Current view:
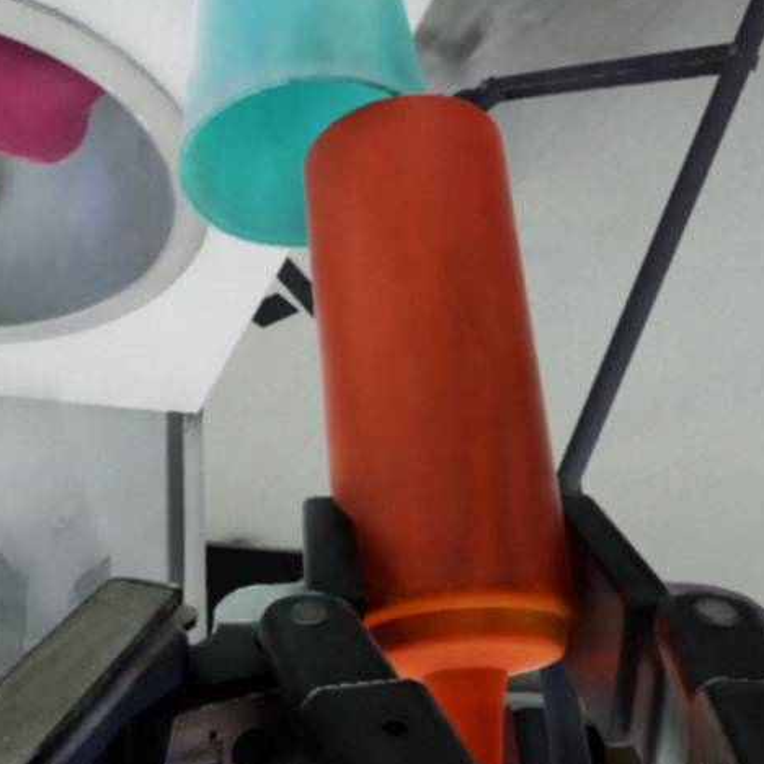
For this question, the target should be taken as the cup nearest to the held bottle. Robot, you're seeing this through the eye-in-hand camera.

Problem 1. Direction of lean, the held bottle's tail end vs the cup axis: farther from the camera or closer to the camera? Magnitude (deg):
0°
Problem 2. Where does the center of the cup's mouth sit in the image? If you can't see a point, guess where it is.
(308, 172)
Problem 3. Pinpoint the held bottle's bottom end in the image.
(400, 159)
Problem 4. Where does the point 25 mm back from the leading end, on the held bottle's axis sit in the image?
(414, 276)
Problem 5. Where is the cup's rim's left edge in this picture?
(185, 189)
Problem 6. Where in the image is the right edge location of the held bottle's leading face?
(502, 145)
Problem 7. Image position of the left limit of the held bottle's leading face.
(302, 173)
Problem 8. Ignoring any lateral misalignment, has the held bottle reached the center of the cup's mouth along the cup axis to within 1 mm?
Yes
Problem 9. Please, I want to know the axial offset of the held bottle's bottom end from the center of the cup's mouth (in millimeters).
0
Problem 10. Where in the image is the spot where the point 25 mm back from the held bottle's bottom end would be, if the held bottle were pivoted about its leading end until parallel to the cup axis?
(414, 276)
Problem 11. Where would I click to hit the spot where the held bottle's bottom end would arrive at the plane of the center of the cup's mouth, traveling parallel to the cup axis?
(400, 157)
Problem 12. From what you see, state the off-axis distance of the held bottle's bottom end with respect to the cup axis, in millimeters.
17
